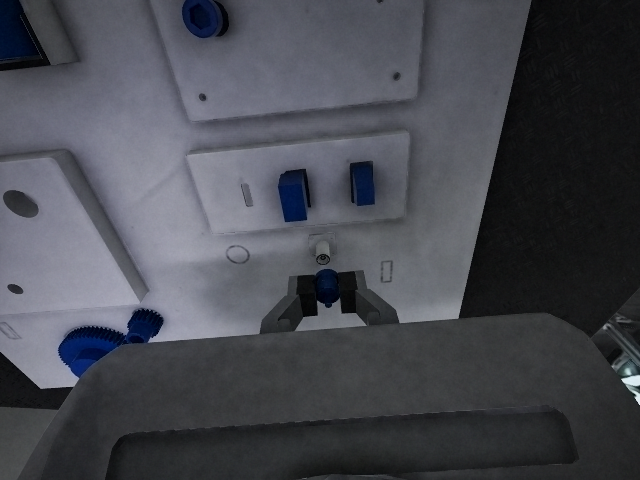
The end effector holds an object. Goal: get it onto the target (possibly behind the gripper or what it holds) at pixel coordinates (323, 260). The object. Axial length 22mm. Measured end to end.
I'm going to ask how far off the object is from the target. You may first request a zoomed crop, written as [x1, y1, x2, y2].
[280, 240, 380, 340]
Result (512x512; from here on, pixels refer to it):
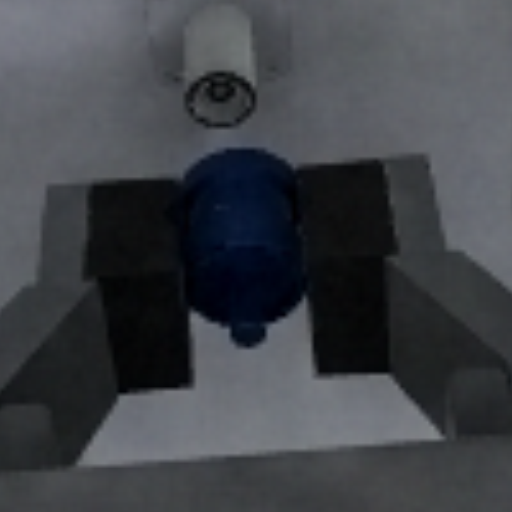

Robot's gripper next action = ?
Shift the object 1.8 mm left and 4.3 mm to the near side. Then guide it straight on.
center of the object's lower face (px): [239, 193]
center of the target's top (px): [220, 102]
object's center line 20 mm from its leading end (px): [247, 322]
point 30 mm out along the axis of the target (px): [226, 280]
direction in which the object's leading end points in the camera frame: [-0.02, -0.58, 0.81]
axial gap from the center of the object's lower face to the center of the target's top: 11.5 mm
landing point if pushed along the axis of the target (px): [237, 130]
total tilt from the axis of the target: 1 deg
